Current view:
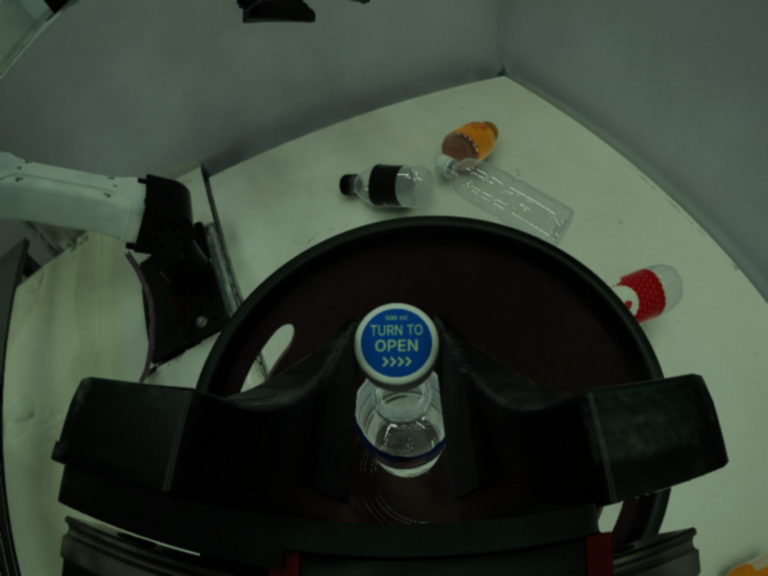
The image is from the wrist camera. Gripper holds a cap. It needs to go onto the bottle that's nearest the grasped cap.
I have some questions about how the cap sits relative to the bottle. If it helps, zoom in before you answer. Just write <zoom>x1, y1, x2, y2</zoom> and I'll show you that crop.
<zoom>320, 330, 480, 490</zoom>
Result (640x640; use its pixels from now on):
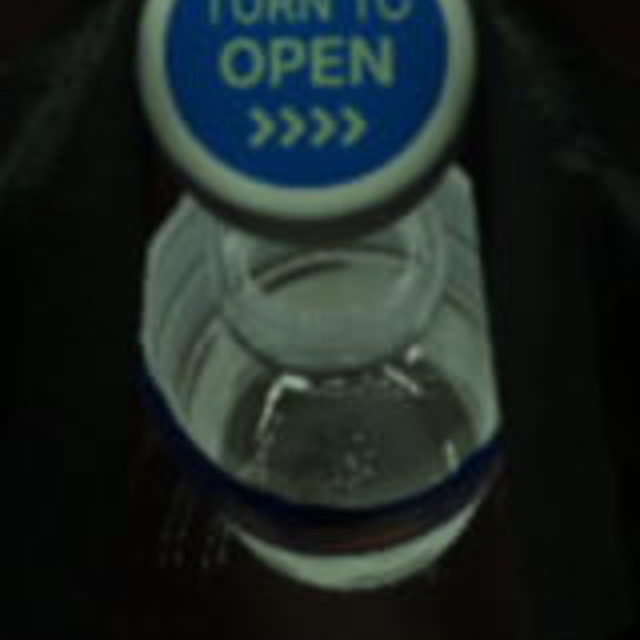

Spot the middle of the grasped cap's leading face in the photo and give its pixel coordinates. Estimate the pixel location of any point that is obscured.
[310, 87]

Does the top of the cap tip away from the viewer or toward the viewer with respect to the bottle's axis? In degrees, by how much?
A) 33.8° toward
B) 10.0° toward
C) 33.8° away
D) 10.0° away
B

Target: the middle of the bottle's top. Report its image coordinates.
[323, 223]

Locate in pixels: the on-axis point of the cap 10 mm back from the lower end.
[307, 62]

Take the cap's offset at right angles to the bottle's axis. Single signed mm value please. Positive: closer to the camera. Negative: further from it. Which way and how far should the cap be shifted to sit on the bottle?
2.3

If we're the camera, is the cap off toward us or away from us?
away from us

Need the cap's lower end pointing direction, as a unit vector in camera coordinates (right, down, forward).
[0.06, 0.39, 0.92]

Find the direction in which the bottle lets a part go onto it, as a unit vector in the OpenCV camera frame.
[0.08, 0.54, 0.84]

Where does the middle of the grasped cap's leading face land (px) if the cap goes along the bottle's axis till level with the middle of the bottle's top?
[324, 205]
